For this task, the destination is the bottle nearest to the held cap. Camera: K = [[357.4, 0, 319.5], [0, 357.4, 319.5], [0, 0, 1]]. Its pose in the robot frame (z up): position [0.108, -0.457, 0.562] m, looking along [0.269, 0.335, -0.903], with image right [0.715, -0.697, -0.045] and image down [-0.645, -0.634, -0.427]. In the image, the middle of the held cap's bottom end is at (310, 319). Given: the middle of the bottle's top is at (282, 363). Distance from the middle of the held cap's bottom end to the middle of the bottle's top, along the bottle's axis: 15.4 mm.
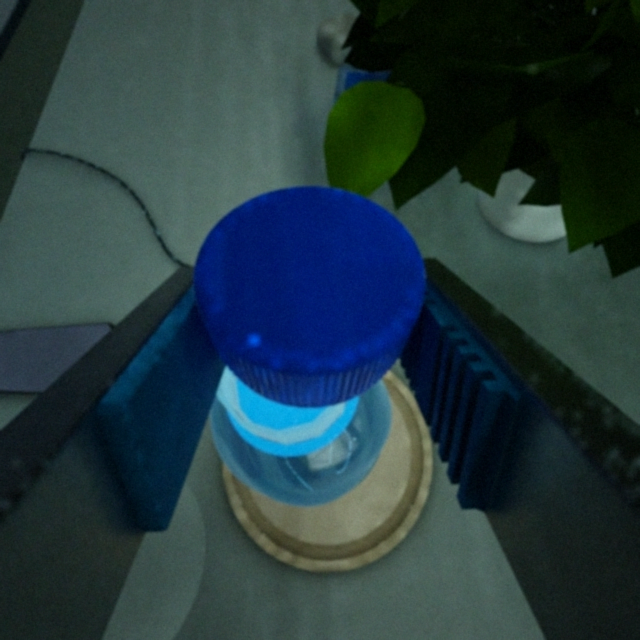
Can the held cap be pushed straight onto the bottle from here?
Not yet. Tilt the held cap's top 5 degrees to the left and 3 degrees toward the viewer, pivoting on its lower end. Shift the held cap 9.3 mm to the left and 2.4 mm toward the viewer. Then guide it straight on.
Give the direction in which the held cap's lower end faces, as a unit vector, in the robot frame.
[-0.11, -0.01, -0.99]
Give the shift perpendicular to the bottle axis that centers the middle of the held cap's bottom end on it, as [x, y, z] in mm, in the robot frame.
[-9.3, 2.2, 0.0]
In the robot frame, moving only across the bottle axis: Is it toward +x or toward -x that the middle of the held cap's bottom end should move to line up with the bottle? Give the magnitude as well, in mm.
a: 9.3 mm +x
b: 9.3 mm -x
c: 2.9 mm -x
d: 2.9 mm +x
b
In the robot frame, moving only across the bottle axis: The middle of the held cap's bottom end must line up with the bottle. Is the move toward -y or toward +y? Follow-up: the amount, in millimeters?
2.2 mm +y
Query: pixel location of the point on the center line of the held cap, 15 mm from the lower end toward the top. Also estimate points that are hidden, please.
(310, 279)
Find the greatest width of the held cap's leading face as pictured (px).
183
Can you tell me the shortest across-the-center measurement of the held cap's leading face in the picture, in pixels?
159
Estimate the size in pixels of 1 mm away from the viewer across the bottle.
3.7
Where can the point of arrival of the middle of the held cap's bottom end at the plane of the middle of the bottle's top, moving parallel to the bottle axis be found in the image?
(314, 344)
